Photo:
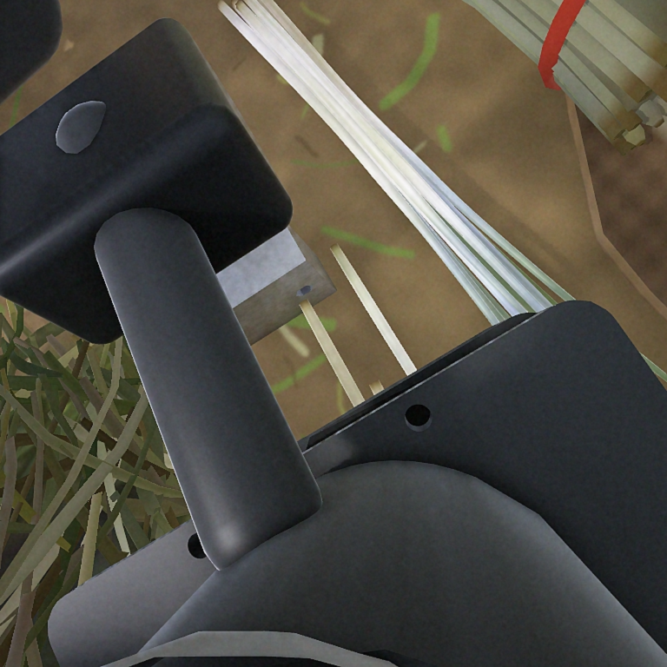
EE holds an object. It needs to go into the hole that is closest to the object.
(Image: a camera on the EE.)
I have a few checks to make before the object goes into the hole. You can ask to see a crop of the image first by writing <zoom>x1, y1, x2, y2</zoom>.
<zoom>260, 260, 360, 360</zoom>
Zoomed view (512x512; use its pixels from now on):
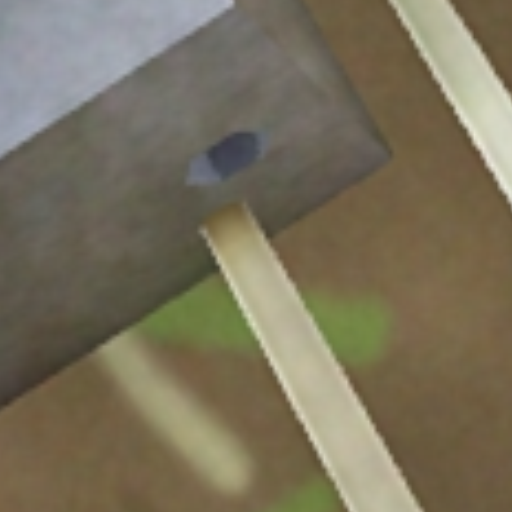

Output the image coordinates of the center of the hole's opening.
(228, 157)

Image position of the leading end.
(222, 215)

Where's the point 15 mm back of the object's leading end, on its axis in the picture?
(312, 372)

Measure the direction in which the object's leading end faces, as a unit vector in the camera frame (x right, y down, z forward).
[-0.49, -0.84, 0.24]

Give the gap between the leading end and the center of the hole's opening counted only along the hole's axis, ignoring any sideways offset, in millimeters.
2 mm

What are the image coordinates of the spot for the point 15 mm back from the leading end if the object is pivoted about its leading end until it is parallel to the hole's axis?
(310, 372)

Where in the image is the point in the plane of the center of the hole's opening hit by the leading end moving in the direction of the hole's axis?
(208, 191)

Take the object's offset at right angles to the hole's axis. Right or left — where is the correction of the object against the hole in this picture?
Right

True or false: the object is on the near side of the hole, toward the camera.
False

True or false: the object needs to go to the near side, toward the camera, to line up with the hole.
True

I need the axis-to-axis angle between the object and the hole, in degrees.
0.9°
